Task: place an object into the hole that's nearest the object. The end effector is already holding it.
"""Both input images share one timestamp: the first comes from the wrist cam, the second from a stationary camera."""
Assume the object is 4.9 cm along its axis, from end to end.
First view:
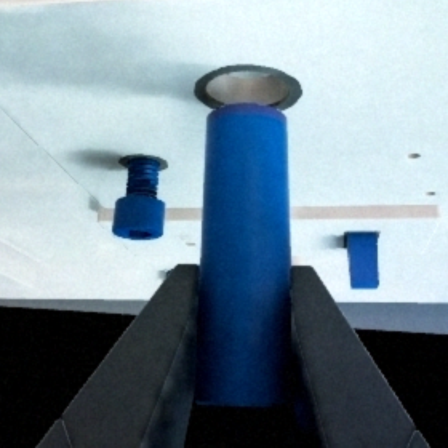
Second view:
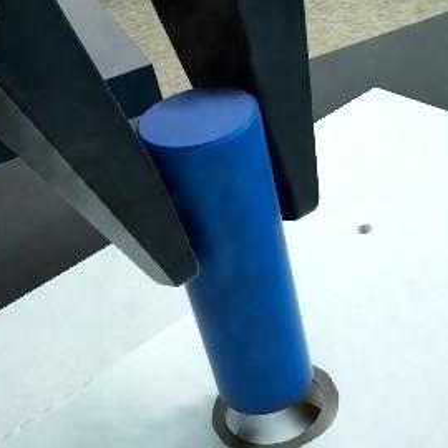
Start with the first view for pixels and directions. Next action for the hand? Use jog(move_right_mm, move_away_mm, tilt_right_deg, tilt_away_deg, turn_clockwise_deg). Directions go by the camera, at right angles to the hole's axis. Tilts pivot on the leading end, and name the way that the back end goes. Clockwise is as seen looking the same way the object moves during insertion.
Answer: jog(0.1, 0.2, 0, -2, 0)
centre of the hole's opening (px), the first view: (247, 92)
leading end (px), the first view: (246, 118)
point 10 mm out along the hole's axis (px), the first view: (246, 137)
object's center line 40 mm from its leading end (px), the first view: (244, 340)
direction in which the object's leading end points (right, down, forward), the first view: [0.03, -0.88, 0.48]
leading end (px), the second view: (265, 380)
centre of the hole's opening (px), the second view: (274, 405)
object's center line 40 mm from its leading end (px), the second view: (211, 177)
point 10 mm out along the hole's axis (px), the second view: (261, 363)
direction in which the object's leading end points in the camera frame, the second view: [0.15, 0.73, 0.67]
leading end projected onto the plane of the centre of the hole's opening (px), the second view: (272, 404)
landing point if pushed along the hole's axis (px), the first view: (247, 91)
